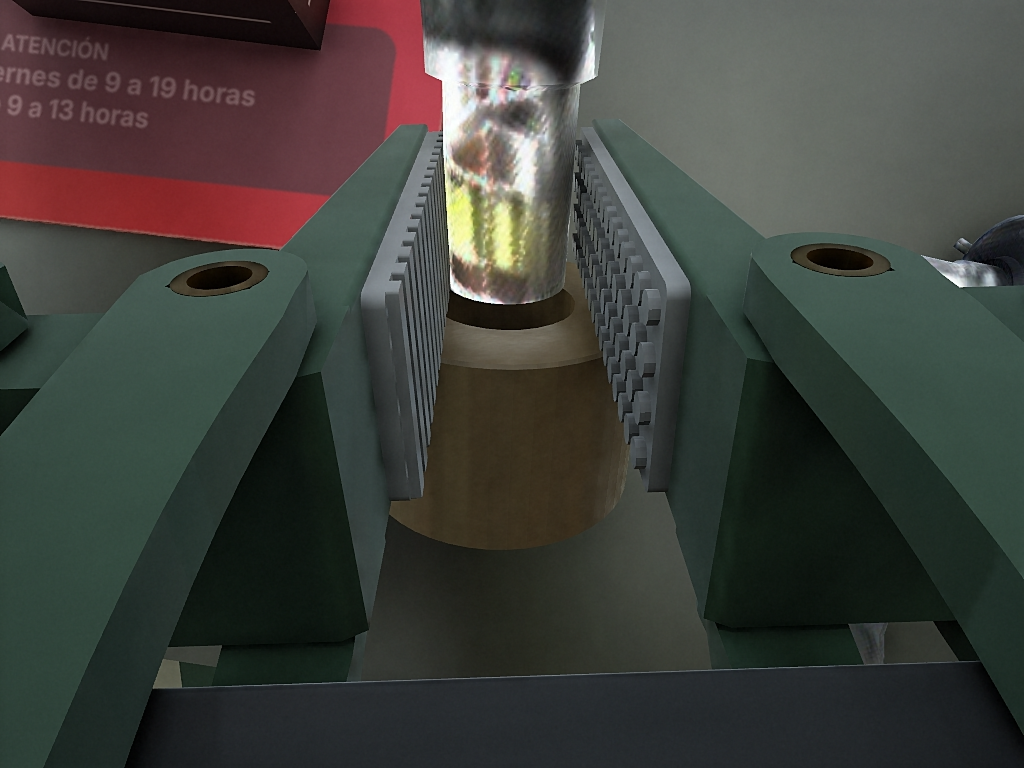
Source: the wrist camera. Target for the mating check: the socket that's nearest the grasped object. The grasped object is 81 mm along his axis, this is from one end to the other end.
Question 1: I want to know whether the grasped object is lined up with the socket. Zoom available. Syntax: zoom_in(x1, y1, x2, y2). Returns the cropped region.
zoom_in(230, 0, 820, 590)
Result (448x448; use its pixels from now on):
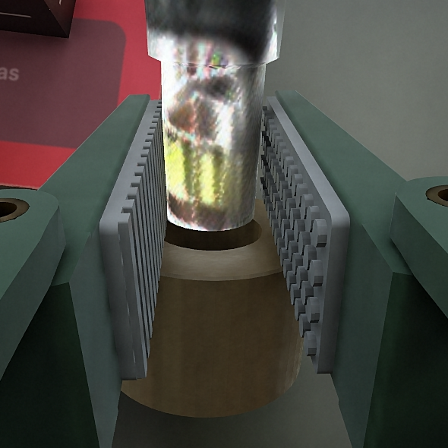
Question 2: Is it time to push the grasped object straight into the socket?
No. Move the grasped object 6.3 mm further from the camera. Then guide it straight in.
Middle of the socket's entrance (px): (206,227)
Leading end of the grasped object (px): (209,213)
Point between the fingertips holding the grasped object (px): (213,151)
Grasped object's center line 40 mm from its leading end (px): (213,12)
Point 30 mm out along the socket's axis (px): (211,95)
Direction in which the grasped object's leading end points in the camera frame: [-0.03, 0.87, 0.50]
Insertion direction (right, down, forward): [-0.04, 0.87, 0.48]
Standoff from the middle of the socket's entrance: 6.0 mm
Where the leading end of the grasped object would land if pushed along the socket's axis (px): (208,237)
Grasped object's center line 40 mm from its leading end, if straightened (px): (215,12)
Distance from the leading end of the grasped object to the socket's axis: 6.3 mm
